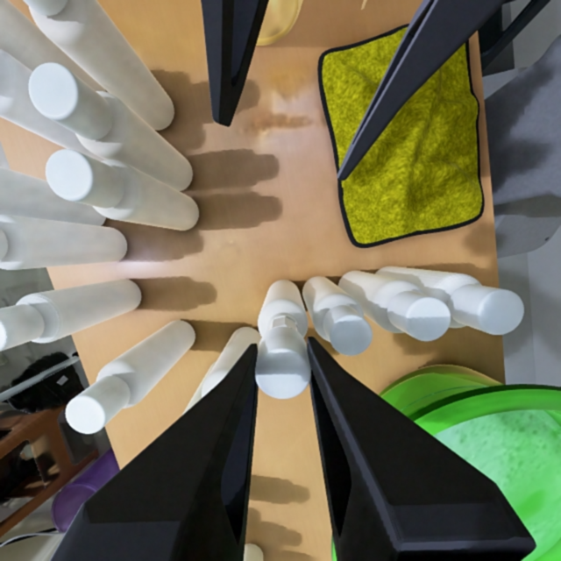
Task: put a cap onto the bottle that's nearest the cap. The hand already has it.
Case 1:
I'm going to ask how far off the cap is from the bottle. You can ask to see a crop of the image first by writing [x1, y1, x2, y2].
[220, 300, 330, 410]
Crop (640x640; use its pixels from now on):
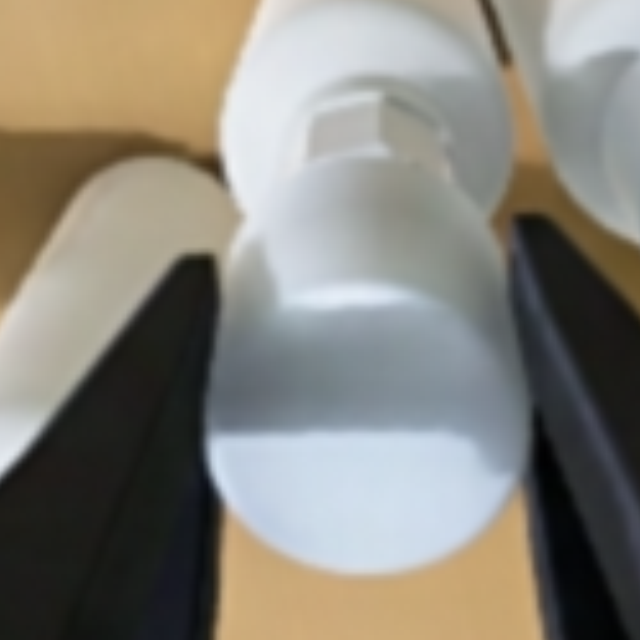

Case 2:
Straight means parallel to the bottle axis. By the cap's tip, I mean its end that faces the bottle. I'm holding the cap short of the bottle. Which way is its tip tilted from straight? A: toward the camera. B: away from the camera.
A

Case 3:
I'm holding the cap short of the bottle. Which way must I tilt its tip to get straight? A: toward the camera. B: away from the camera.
B

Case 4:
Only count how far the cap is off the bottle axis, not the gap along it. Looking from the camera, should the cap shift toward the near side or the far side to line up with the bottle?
Far side

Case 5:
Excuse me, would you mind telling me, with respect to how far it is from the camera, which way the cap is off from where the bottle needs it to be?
Too near the camera

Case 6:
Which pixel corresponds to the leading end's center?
[365, 282]

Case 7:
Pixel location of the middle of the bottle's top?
[366, 237]

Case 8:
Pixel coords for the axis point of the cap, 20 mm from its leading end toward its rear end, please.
[367, 417]

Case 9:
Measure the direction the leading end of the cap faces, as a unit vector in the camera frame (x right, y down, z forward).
[0.00, -0.23, 0.97]

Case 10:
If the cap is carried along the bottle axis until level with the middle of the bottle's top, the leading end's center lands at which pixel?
[366, 222]

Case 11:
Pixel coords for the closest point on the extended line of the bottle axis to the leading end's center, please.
[365, 298]

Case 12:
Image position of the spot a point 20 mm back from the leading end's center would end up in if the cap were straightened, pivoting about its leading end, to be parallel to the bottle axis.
[363, 397]

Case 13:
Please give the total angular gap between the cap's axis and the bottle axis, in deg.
5°
